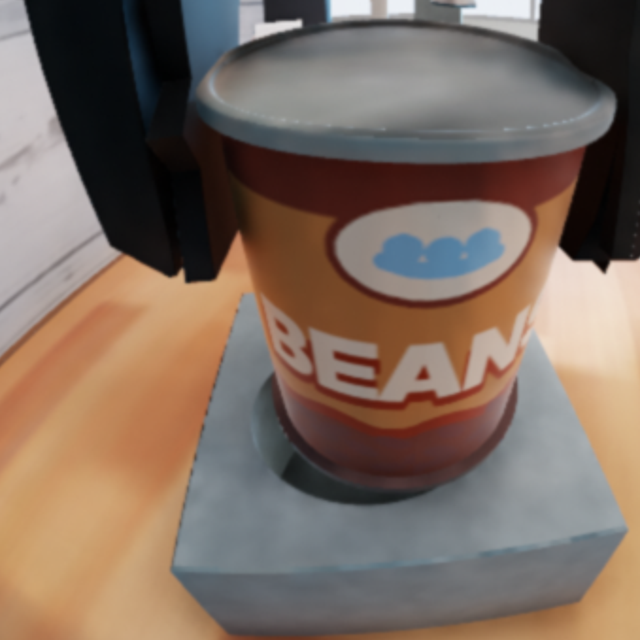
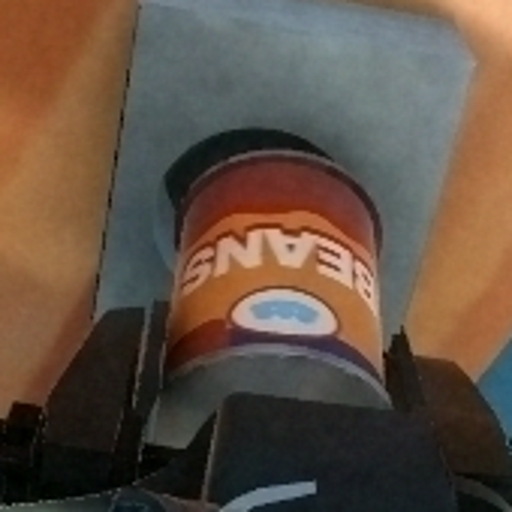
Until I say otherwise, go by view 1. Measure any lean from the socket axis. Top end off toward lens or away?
toward
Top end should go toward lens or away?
away
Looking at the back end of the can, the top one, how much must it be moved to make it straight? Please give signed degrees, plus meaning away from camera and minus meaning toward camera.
+12°
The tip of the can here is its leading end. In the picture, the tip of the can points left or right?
left
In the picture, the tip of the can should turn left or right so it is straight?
right
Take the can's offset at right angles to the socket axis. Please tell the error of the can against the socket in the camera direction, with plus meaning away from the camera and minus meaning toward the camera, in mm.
+1 mm
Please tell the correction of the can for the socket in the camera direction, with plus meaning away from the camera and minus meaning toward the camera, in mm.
-1 mm
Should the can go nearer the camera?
Yes
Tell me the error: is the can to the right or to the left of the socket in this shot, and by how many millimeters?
To the right, 5 millimeters
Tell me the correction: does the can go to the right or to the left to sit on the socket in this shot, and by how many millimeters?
To the left, 5 millimeters
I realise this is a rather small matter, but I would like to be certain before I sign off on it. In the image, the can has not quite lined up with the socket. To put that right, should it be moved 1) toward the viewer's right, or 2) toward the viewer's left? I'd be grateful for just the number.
2
